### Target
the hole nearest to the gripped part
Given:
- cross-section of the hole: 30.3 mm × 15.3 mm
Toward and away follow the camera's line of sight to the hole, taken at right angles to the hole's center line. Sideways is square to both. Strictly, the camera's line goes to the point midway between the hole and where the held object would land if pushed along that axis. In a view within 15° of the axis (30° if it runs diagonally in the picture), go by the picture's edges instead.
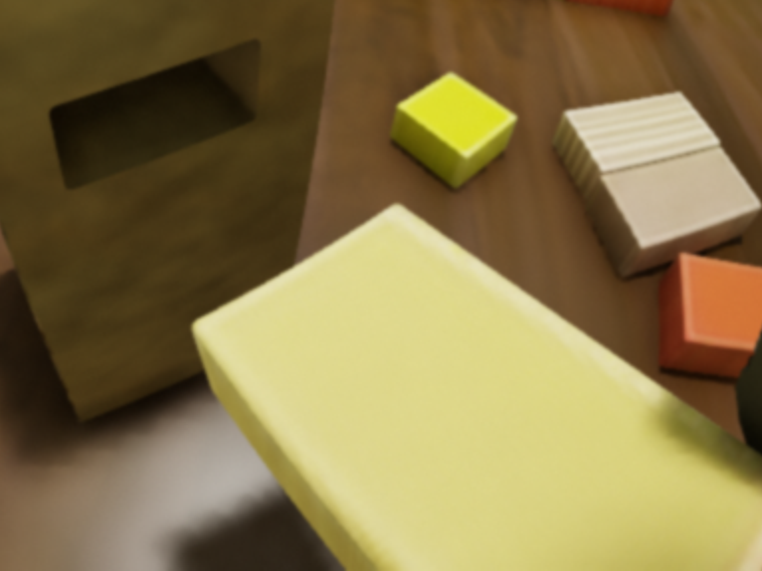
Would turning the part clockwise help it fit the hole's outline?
Yes.
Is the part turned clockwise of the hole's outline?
No.
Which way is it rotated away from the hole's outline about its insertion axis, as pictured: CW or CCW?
CCW
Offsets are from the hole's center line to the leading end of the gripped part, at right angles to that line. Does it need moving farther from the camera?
No.
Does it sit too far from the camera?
Yes.
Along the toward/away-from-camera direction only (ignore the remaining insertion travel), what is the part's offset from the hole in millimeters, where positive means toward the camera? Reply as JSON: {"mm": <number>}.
{"mm": -12.0}
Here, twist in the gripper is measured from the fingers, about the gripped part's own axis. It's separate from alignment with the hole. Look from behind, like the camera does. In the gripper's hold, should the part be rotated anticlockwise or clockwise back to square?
It should be rotated clockwise by 5.8 degrees.
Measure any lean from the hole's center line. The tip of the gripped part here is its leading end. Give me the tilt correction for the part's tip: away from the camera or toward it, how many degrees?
Toward the camera, 12.0°
